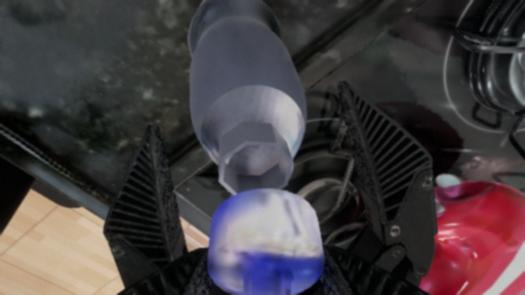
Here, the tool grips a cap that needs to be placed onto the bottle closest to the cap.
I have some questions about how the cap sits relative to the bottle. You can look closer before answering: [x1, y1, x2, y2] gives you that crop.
[140, 65, 370, 295]
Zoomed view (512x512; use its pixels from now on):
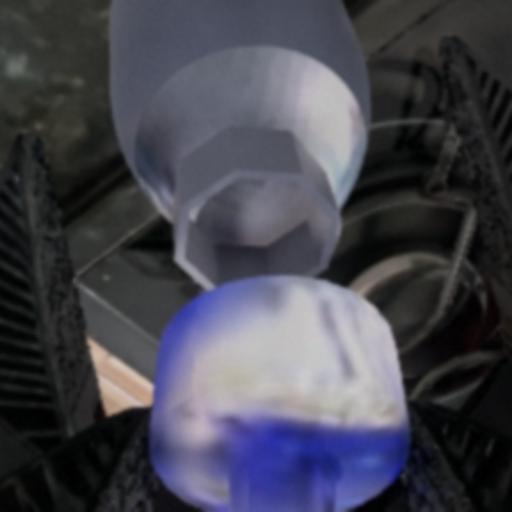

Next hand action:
Swing the cap's tail end 6 deg right and 5 deg to the near side, pivoting on its leading end. Move the cap 4 mm to the near side. Then slide it straight on.
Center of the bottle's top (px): (257,238)
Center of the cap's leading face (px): (276,354)
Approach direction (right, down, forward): [-0.12, -0.55, 0.83]
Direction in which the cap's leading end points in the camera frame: [-0.02, -0.63, 0.77]
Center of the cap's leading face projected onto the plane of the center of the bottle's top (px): (259,260)
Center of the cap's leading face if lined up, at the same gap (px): (274,332)
